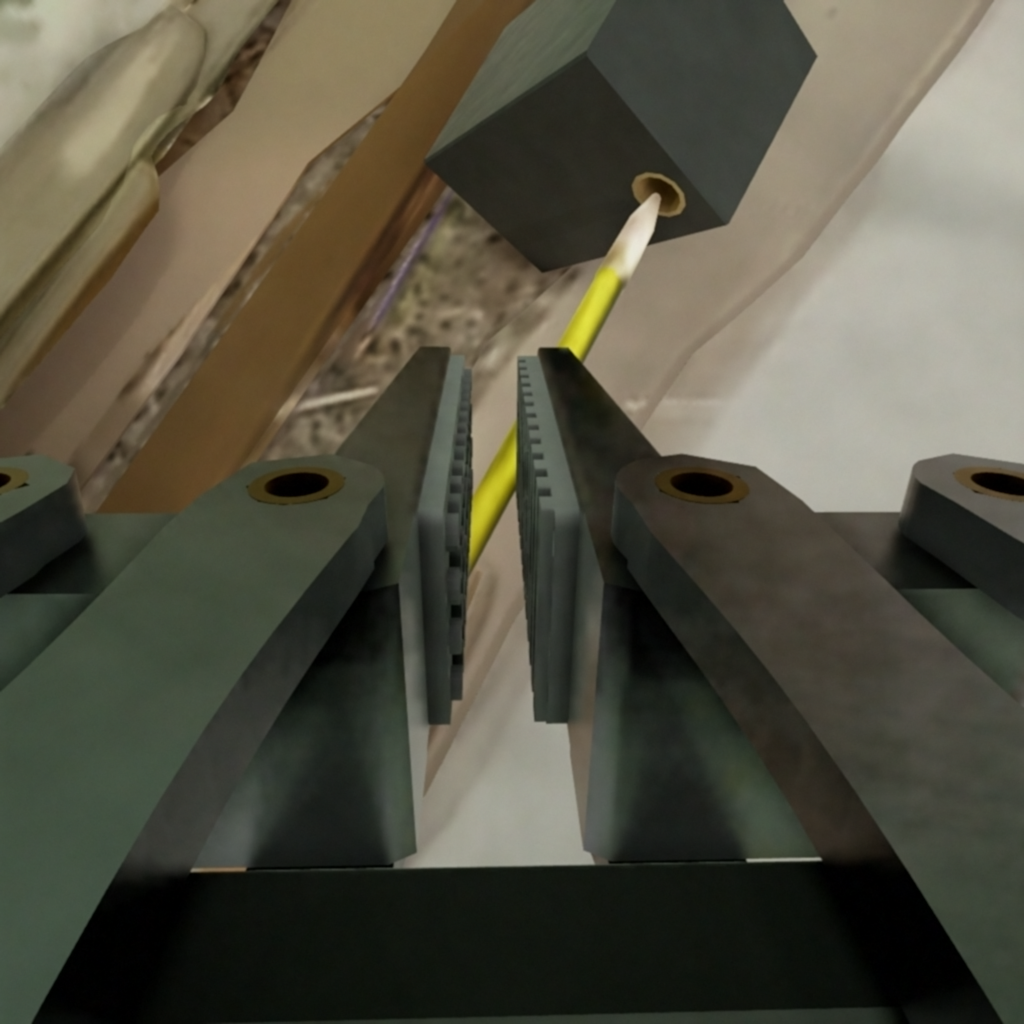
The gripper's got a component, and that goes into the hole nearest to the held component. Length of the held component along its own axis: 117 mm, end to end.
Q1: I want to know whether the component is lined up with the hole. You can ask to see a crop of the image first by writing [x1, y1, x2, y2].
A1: [540, 170, 760, 390]
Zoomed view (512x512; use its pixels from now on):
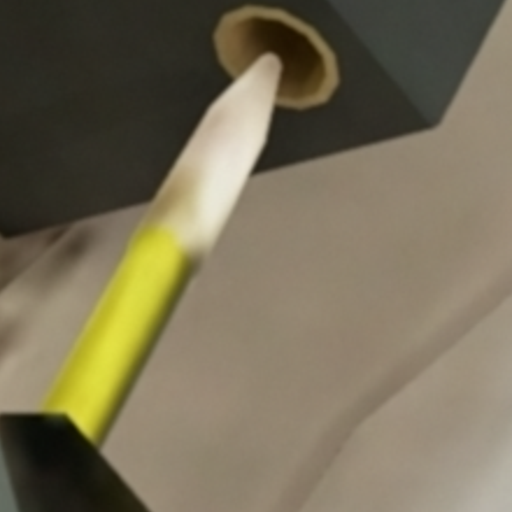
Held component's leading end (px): [270, 63]
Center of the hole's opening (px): [275, 58]
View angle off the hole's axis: 56 deg
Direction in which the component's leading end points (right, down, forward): [0.43, -0.82, 0.38]
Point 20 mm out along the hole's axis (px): [168, 253]
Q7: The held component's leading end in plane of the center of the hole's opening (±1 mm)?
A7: Yes
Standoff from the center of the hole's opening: 0.8 mm
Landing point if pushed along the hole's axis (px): [274, 56]
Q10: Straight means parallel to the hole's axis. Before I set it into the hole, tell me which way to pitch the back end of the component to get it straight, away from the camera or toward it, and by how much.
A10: Away from the camera by 14°
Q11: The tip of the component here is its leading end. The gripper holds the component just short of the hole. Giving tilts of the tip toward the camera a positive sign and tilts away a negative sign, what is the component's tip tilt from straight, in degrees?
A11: -14°
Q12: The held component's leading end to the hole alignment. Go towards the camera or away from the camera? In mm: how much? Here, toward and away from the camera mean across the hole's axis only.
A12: Away, 0.2 mm
